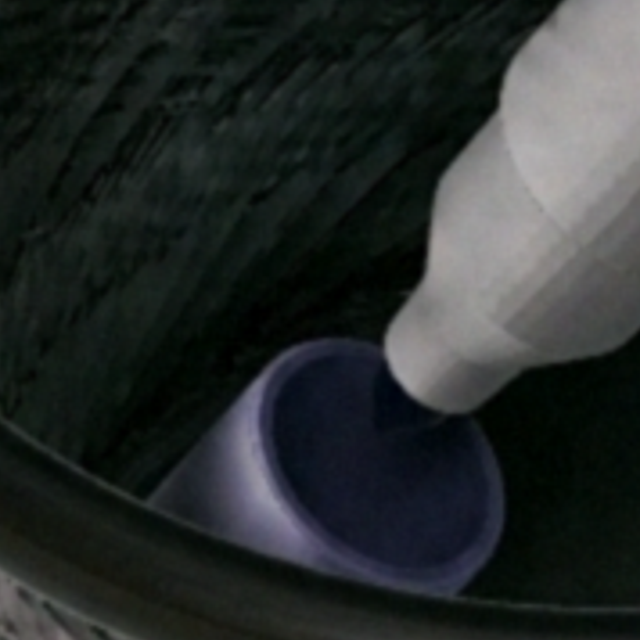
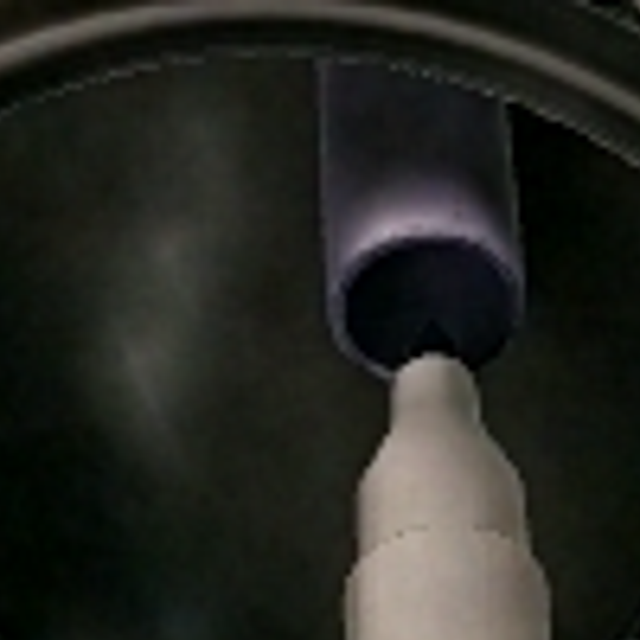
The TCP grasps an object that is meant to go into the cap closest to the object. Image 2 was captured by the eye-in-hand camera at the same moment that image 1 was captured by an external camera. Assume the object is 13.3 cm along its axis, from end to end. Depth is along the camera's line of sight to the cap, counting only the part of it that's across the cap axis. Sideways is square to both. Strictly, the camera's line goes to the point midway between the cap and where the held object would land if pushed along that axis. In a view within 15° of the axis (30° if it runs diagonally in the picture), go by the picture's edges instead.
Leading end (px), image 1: (383, 419)
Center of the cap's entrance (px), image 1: (381, 460)
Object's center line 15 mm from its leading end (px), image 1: (522, 271)
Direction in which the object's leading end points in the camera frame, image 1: [-0.47, 0.49, 0.74]
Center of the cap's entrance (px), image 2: (427, 311)
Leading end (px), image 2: (430, 327)
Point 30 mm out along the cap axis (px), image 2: (450, 622)
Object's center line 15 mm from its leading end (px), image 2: (438, 479)
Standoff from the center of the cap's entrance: 0.35 cm
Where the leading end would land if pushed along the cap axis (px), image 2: (427, 292)
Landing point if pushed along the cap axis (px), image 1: (351, 453)
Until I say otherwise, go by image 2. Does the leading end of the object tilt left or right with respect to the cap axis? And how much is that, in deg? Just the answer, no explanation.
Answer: 1 deg right
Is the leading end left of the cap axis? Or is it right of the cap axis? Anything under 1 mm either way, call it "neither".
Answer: neither
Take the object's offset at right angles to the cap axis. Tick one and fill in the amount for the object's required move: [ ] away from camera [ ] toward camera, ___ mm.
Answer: Away from camera, 1.8 mm
